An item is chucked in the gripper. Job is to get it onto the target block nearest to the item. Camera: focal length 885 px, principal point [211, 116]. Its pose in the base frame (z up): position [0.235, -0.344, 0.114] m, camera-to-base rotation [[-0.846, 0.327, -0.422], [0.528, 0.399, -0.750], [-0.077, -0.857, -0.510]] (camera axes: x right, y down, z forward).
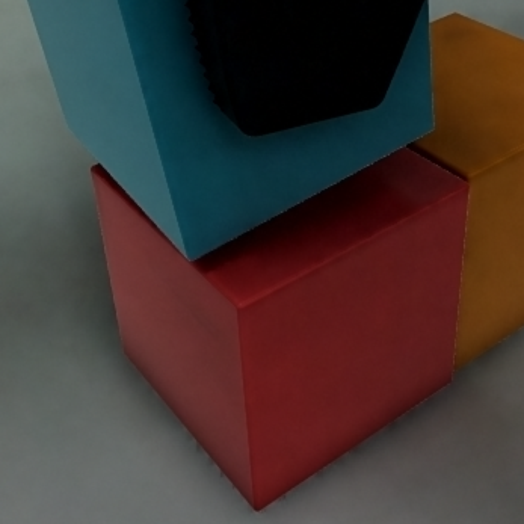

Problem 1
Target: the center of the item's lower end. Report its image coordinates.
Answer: [239, 129]
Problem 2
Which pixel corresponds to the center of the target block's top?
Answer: [271, 173]
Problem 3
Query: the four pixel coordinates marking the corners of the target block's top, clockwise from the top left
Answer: [86, 165], [293, 80], [474, 182], [239, 309]
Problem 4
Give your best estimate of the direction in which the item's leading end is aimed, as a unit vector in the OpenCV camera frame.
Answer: [0.18, 0.82, 0.55]
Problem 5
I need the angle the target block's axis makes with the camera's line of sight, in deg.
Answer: 55.4
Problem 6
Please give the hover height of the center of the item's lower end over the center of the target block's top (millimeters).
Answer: 4.9
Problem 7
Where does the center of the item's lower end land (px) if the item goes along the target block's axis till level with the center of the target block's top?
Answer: [241, 157]
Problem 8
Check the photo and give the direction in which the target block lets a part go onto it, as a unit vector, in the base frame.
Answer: [0.00, 0.00, -1.00]
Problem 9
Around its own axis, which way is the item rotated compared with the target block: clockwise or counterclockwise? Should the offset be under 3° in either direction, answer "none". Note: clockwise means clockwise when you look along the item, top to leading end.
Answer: Clockwise
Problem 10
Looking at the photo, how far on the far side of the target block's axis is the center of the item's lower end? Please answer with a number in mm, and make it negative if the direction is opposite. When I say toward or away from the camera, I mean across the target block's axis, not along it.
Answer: 4.9
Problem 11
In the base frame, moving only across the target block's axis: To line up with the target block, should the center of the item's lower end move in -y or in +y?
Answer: +y
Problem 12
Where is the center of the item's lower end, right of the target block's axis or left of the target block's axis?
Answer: Left
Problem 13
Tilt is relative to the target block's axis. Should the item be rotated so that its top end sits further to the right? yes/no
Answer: yes
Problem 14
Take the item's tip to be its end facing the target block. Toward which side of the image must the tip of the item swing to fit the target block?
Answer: Left
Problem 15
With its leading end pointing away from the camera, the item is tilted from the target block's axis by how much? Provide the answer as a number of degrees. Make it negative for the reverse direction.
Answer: 3.3
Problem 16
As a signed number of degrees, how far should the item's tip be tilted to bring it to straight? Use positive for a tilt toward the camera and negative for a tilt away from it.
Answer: +3.3°
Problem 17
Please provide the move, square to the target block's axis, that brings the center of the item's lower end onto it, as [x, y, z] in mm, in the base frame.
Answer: [-1.0, 6.5, 0.0]
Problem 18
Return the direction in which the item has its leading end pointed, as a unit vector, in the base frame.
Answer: [-0.12, 0.01, -0.99]
